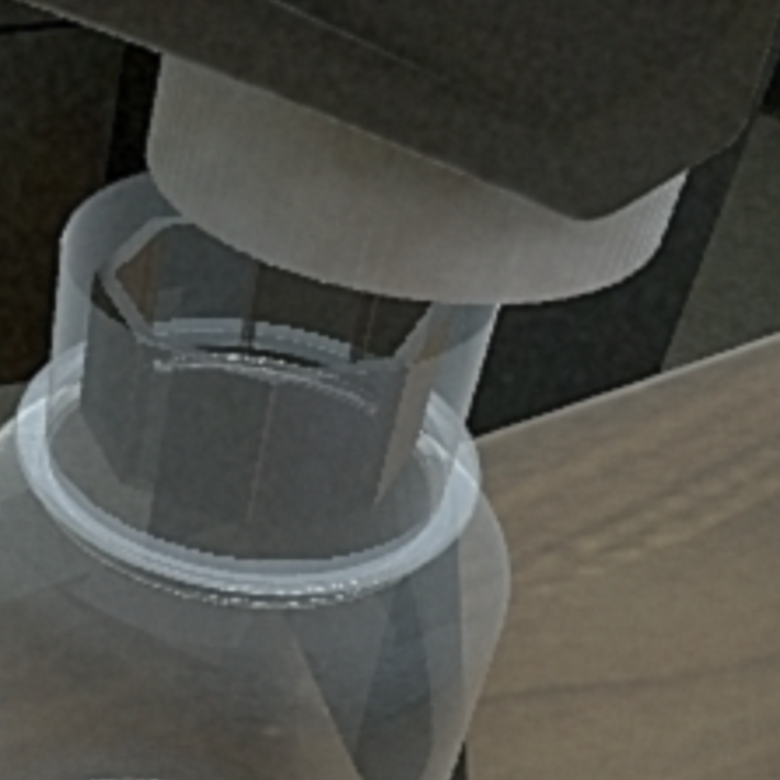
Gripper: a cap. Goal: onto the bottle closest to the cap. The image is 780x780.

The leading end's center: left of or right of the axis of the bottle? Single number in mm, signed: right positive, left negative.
7
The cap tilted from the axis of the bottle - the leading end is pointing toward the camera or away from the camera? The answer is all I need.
toward
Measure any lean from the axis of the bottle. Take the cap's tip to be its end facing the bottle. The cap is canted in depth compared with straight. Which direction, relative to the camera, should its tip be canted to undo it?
Away from the camera
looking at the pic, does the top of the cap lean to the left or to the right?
right
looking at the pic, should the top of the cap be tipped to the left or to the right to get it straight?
left
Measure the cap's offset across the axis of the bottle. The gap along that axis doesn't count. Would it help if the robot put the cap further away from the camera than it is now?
No
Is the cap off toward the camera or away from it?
away
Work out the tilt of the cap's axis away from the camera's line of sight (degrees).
67°
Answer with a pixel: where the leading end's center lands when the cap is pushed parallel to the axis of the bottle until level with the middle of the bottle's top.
(377, 257)
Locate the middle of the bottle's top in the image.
(271, 287)
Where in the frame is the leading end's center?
(395, 182)
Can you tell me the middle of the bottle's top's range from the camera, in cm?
13.0 cm
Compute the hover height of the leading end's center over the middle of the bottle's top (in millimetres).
6 mm
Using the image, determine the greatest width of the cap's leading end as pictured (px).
521 px
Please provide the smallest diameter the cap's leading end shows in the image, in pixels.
206 px
